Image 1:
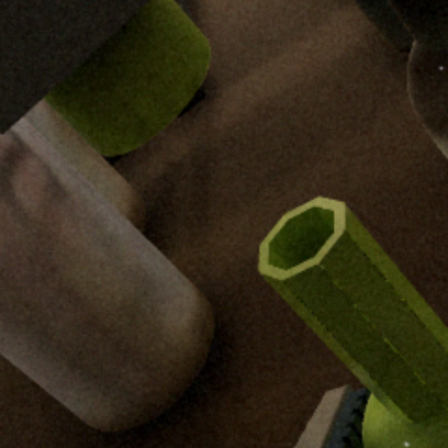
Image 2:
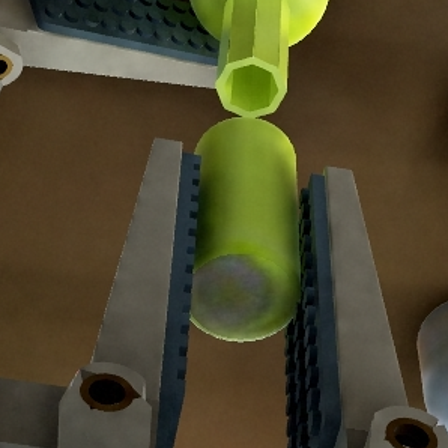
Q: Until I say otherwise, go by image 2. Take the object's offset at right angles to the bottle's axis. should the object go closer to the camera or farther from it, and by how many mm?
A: farther from the camera, 1.8 mm

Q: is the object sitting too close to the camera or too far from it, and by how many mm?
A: too close to the camera, 1.8 mm
